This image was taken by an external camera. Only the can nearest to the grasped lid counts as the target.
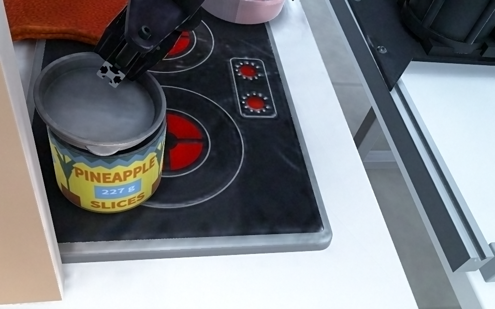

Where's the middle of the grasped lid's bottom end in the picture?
(101, 108)
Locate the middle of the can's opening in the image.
(108, 113)
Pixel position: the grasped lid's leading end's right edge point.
(156, 111)
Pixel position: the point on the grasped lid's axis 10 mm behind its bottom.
(103, 94)
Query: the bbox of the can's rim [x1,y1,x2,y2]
[49, 75, 163, 155]
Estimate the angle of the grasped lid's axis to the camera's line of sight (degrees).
43°
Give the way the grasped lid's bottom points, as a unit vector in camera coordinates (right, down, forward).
[-0.32, 0.60, 0.73]
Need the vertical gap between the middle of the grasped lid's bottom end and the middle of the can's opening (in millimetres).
7.2 mm
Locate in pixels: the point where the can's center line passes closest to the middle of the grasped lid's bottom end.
(107, 103)
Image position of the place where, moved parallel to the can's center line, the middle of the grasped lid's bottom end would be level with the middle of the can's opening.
(101, 117)
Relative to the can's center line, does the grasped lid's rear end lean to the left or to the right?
right
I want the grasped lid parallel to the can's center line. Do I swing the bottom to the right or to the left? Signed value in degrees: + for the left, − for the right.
-7
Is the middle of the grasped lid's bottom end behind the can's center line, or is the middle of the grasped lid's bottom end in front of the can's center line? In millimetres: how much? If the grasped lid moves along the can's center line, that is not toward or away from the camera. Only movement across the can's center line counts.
in front, 3.2 mm
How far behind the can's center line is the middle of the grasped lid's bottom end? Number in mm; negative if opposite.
-3.2
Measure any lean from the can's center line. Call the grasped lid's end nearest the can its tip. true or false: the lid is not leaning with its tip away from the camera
false
